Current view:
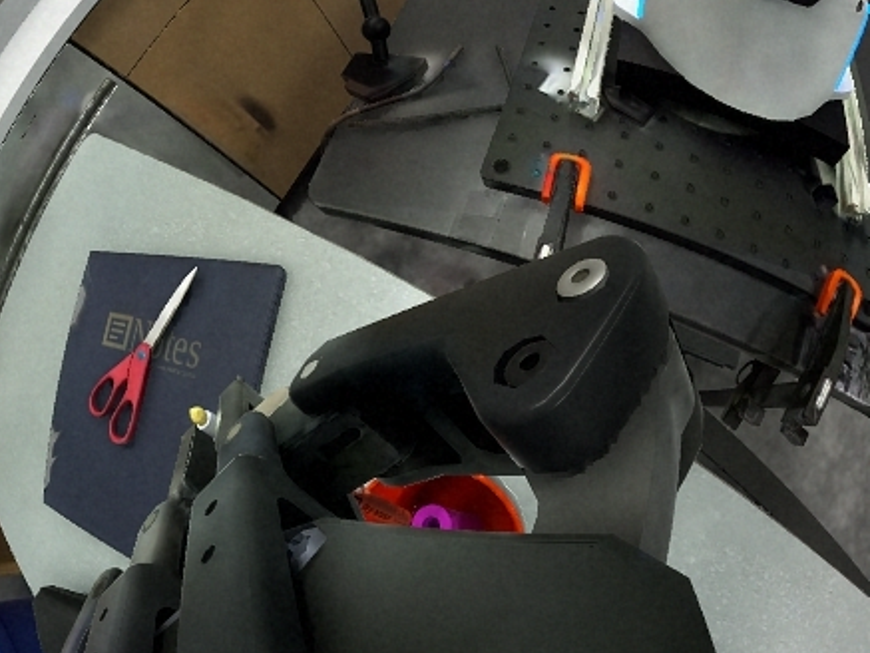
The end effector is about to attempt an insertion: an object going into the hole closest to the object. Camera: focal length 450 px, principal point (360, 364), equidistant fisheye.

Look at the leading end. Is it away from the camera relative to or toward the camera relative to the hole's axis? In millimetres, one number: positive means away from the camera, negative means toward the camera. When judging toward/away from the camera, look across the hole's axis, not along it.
0.6

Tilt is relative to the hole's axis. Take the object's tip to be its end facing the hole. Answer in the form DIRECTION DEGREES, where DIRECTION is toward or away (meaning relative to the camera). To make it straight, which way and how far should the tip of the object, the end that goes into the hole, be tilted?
toward 4.4

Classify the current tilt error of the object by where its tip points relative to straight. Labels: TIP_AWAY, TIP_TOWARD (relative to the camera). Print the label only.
TIP_AWAY

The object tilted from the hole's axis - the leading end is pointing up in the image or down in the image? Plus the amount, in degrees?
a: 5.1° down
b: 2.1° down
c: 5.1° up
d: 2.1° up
a

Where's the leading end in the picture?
(402, 519)

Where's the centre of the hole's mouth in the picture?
(430, 526)

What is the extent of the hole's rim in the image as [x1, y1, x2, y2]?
[421, 516, 439, 536]

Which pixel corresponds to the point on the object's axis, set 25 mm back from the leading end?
(378, 508)

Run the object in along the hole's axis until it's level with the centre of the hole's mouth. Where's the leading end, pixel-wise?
(429, 525)
